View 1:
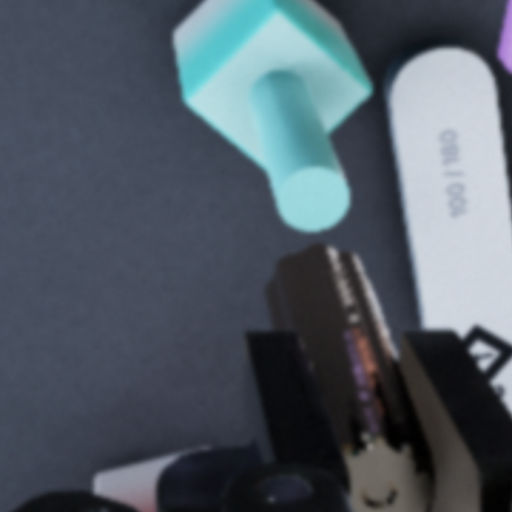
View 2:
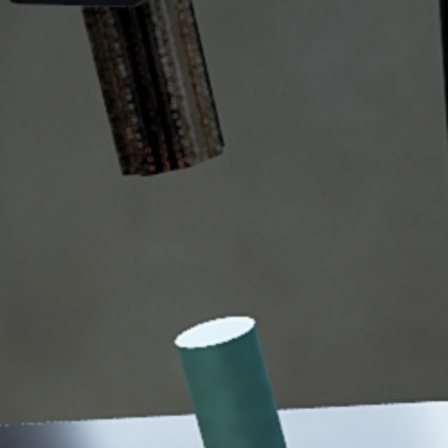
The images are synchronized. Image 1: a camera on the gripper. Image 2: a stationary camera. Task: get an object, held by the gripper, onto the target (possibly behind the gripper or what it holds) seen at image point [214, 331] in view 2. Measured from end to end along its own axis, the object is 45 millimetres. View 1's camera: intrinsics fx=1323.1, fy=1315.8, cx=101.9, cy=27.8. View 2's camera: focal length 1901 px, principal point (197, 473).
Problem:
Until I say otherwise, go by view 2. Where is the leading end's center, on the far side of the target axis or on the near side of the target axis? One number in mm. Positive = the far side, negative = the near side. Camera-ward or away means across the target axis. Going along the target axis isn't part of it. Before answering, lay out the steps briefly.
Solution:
View 2: leading end at (173, 159), target at (214, 331)
View 1: leading end at (317, 290), target at (313, 199)
Let g be the gap along the axis, d the offset away from view 2's camera, and s the offset to the right in view 2
s ≈ 0.6 mm
In view 2 it looks 25.0 mm out along the axis: 0.96 g + 0.28 d = 25.0
In view 1 it looks -3.6 mm across the axis (right is positive): -0.97 d - 0.24 s = -3.6
Solving: g = 25.0 mm, d = 3.6 mm
Final answer: 3.6
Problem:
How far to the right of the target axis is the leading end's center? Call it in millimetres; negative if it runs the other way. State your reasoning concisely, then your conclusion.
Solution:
Leading end at (173, 159), target at (214, 331)
Gap along the axis ≈ 25.0 mm
Pushed straight on, it lands at (216, 324)
Its miss has a component of 4.0 px right
Scale that way ≈ 6.88 px/mm
Offset = 4.0 / 6.88 = 0.6 mm
Final answer: 0.6
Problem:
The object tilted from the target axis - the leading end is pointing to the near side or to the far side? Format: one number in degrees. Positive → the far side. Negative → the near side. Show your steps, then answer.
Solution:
If it were straight, the object would be seen about 79° from end-on
It's seen about 78° from end-on
Its back end leans 79 - 78 = 1° to the near side, so its leading end points to the far side
Final answer: 1
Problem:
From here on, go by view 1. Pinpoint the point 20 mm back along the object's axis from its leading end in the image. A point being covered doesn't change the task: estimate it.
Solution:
(341, 369)
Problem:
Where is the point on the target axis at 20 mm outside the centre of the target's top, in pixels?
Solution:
(335, 263)
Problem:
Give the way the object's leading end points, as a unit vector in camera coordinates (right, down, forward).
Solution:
[0.00, -0.33, 0.94]
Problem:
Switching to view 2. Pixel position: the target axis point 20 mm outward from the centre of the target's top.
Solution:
(179, 200)
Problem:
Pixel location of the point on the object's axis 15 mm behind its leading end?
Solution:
(148, 55)
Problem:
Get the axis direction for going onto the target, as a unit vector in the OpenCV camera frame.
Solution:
[0.25, 0.90, 0.35]
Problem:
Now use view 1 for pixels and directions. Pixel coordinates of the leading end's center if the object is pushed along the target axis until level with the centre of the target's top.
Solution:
(292, 207)
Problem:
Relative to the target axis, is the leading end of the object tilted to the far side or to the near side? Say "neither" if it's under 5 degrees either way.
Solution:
neither
